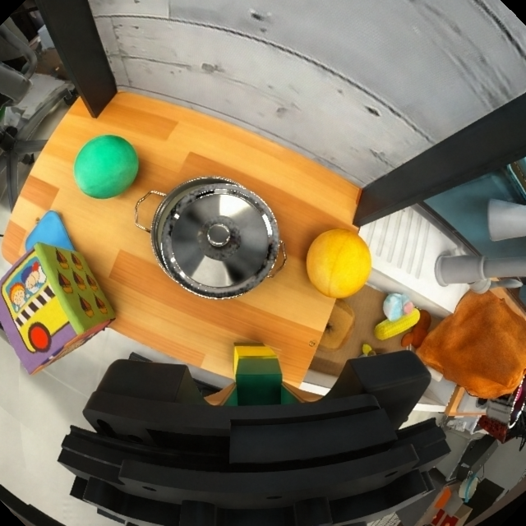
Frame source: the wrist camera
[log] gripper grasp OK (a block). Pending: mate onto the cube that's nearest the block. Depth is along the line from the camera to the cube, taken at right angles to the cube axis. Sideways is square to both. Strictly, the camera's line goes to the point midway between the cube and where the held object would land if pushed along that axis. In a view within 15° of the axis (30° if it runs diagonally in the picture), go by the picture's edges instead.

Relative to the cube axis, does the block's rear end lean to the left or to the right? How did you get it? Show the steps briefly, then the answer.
Leading end at (258, 375)
20 mm back along its center line: (258, 388)
If it were straight, that would be at (263, 386)
The difference has a component of 4.9 px to the left
At about 1.51 px/mm, that's 4.9 / 1.51 = 3.2 mm
Its rear end leans asin(3.2 / 20) = 9° that way, so its leading end points to the right
=> Left
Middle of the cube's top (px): (257, 374)
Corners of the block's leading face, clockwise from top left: (238, 358), (278, 357), (277, 392), (239, 392)
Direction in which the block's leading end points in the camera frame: [-0.04, 0.02, 1.00]
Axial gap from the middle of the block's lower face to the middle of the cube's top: 4.3 mm
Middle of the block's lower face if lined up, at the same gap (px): (258, 376)
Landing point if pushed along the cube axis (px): (257, 373)
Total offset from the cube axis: 0.1 mm
